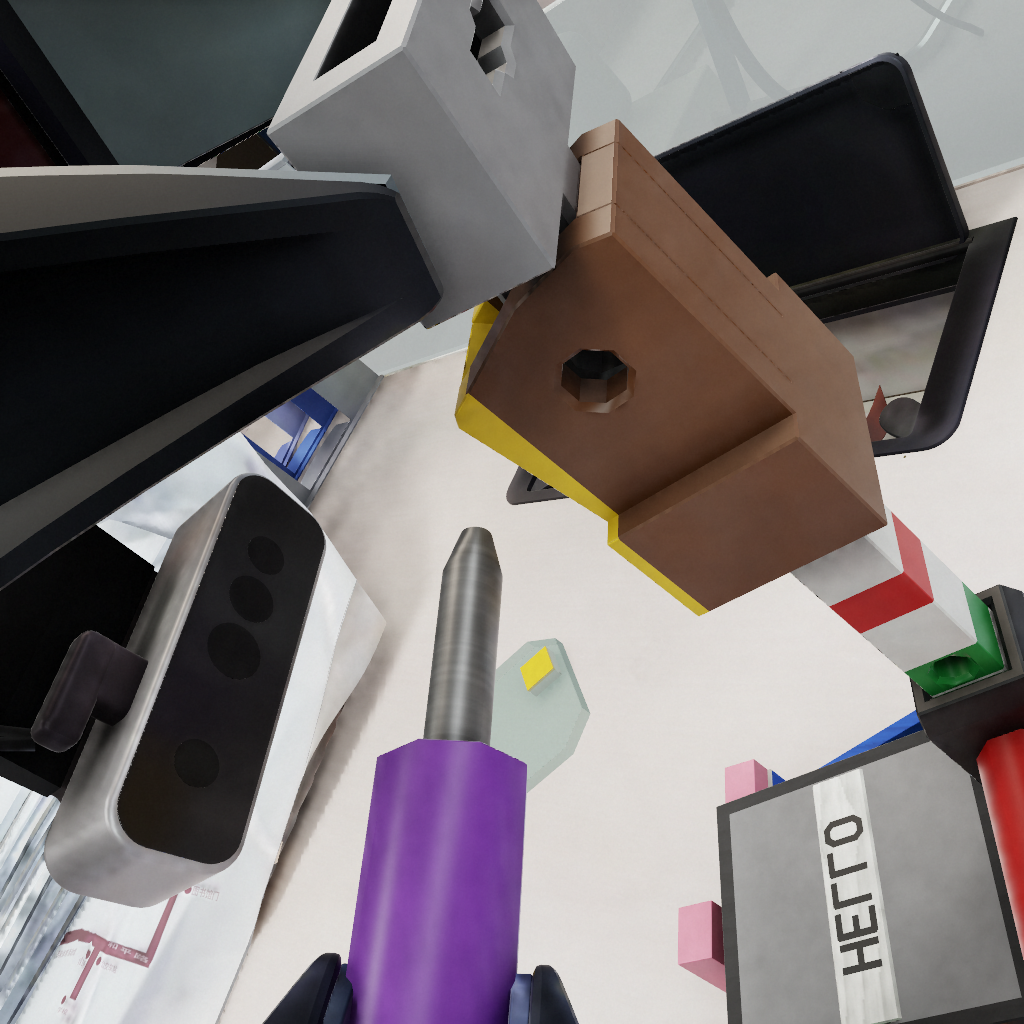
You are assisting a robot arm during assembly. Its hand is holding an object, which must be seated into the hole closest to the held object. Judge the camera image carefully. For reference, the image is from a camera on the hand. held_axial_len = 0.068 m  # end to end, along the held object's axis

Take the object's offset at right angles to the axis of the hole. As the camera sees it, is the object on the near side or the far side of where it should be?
the far side
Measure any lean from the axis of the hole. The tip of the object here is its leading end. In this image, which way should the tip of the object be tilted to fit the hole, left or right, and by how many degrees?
Right, 2 degrees
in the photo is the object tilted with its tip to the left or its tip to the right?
left
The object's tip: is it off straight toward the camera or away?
Toward, by 6°.
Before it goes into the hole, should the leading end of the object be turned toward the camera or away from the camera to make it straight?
away
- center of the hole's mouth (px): (594, 381)
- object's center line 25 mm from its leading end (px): (458, 726)
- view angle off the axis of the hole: 39 deg
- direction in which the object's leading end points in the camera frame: [0.06, -0.79, 0.60]
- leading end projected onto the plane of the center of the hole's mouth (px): (483, 486)
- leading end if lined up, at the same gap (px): (591, 429)
